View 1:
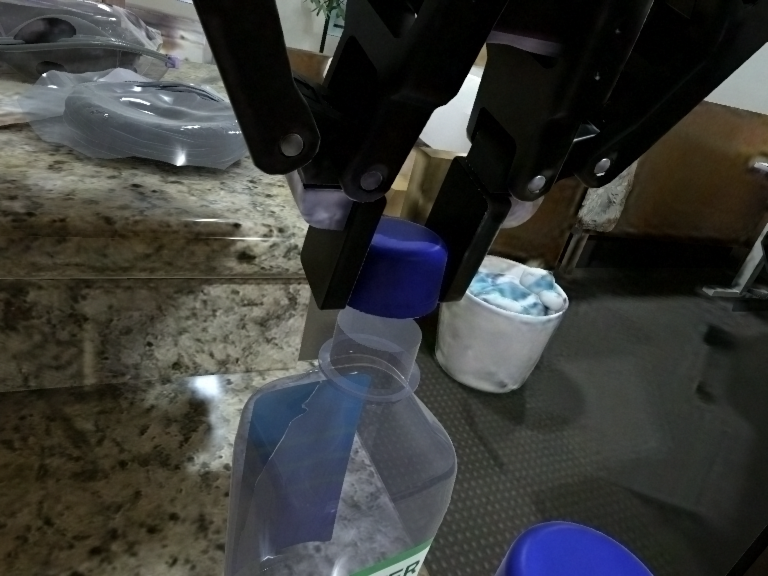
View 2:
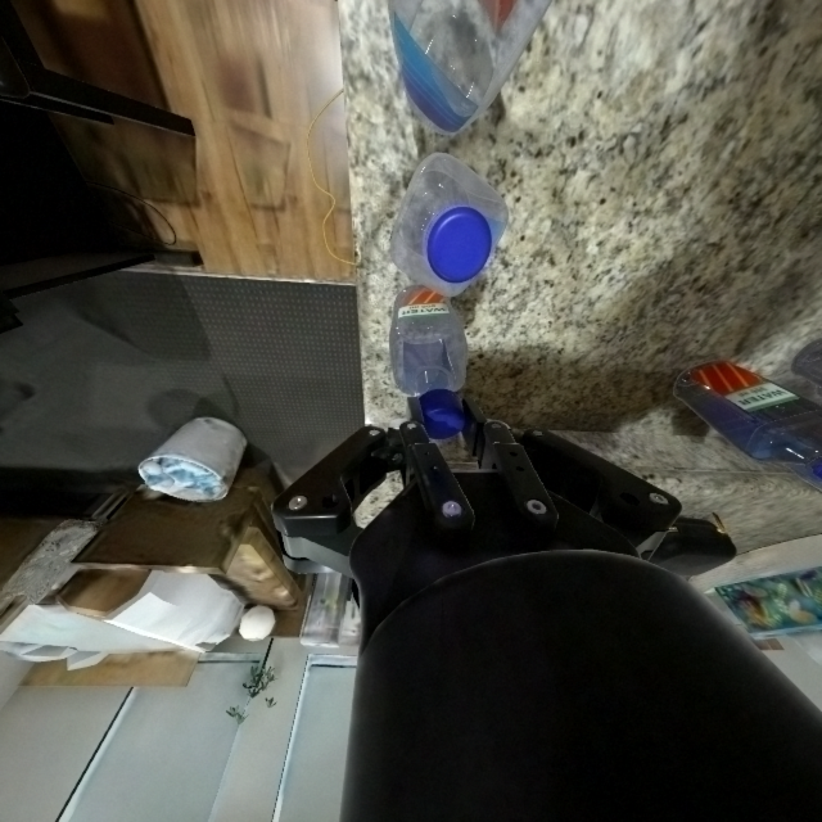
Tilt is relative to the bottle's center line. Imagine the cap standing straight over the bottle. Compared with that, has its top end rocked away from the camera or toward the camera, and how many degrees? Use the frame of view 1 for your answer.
Away from the camera, 2 degrees.
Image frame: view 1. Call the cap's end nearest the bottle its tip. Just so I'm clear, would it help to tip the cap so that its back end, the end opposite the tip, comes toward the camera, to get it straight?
Yes
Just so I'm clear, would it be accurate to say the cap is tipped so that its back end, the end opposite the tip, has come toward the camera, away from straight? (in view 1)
No
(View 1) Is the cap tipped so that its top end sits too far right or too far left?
left
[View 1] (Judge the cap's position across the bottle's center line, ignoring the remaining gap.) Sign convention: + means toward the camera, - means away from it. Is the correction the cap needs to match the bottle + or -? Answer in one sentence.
The correction is -.
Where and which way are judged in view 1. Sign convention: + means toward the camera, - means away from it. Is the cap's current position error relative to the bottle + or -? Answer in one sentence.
The error is +.
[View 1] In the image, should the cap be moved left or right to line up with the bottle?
Right
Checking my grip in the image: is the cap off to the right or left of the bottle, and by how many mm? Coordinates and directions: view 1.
Left, 1 mm
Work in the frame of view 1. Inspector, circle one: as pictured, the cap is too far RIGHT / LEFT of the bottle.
Left
